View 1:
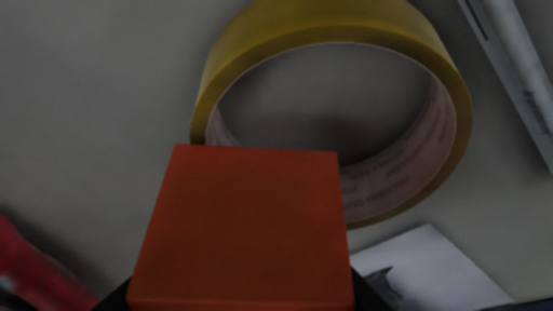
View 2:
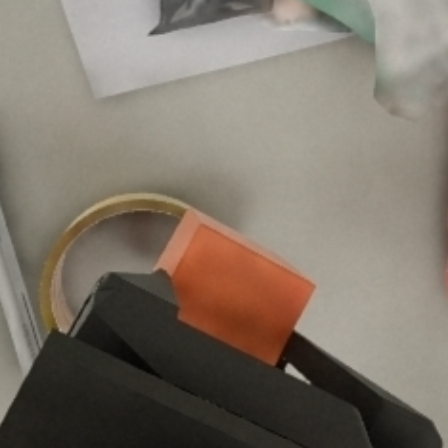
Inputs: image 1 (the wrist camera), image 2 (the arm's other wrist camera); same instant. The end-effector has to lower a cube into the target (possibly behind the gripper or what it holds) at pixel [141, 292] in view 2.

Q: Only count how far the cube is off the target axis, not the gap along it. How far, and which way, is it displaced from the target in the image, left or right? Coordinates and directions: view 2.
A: 30 mm right

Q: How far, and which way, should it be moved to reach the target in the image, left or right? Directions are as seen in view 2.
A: 30 mm left

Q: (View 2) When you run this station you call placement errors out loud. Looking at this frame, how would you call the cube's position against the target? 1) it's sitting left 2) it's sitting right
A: 2

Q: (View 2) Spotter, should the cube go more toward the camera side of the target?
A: No

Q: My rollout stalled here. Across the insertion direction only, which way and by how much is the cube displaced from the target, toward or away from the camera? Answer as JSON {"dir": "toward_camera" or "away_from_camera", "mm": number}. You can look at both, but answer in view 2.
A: {"dir": "toward_camera", "mm": 1}
